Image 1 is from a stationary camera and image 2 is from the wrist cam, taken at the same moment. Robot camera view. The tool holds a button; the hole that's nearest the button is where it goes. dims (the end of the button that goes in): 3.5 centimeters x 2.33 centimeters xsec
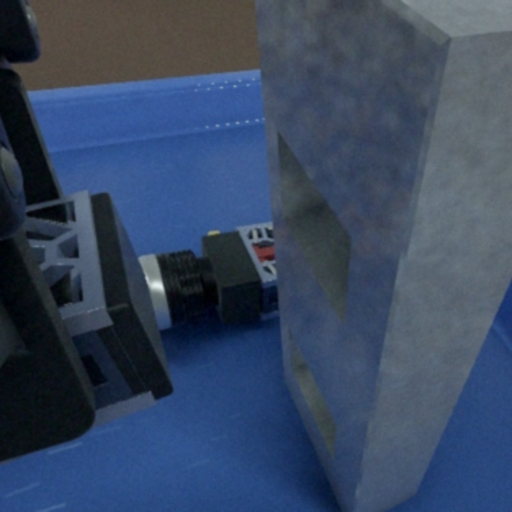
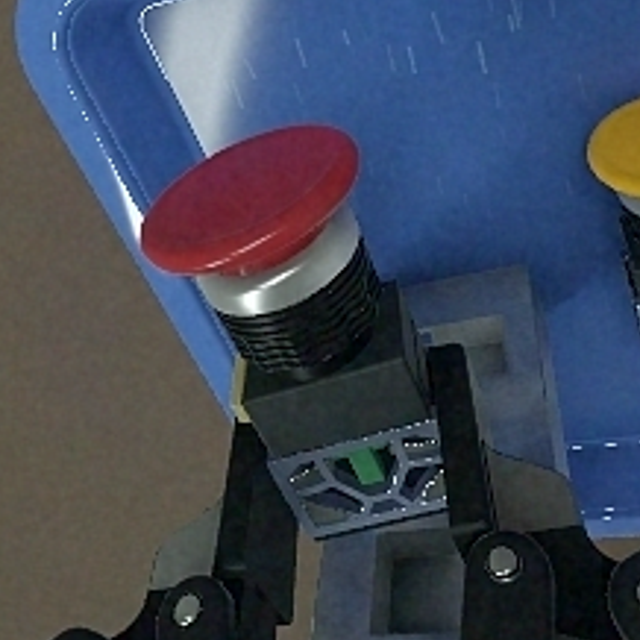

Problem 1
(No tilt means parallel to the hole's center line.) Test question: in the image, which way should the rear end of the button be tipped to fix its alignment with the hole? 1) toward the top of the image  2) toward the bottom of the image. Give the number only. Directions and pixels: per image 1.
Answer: 1
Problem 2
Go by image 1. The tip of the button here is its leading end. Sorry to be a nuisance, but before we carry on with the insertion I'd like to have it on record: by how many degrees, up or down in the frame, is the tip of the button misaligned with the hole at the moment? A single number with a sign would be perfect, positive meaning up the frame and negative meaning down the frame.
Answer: +2°
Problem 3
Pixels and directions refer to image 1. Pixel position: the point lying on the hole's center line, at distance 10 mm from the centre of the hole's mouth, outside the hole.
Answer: [262, 239]
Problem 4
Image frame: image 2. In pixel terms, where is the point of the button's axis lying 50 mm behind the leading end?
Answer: [303, 301]
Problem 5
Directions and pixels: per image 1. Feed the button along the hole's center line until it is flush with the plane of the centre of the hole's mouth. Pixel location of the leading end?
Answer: [313, 240]
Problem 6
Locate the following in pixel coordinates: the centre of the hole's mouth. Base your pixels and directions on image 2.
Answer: [447, 576]
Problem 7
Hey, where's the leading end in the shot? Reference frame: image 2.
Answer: [393, 480]
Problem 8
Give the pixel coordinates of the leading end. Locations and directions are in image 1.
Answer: [140, 286]
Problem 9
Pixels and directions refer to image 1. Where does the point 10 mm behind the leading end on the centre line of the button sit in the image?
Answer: [78, 305]
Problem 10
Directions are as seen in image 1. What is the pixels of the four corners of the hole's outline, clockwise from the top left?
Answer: [277, 129], [351, 239], [344, 327], [282, 218]
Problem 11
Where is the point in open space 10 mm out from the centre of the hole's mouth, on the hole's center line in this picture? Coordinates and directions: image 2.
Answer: [433, 552]
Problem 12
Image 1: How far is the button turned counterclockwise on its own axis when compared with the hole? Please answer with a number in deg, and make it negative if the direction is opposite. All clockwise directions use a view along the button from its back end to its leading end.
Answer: 8
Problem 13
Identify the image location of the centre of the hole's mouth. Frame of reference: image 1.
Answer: [310, 226]
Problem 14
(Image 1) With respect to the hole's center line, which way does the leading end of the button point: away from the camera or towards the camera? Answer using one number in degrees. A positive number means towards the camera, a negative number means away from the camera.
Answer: 2
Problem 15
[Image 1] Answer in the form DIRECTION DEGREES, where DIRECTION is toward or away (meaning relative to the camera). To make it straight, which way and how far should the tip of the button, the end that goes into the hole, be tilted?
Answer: away 2
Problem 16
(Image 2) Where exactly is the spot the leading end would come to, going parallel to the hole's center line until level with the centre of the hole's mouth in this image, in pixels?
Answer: [440, 566]
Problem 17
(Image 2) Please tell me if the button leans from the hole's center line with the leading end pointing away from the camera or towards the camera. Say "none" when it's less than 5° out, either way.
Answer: none
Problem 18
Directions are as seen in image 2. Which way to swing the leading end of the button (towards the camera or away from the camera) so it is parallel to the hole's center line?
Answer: Away
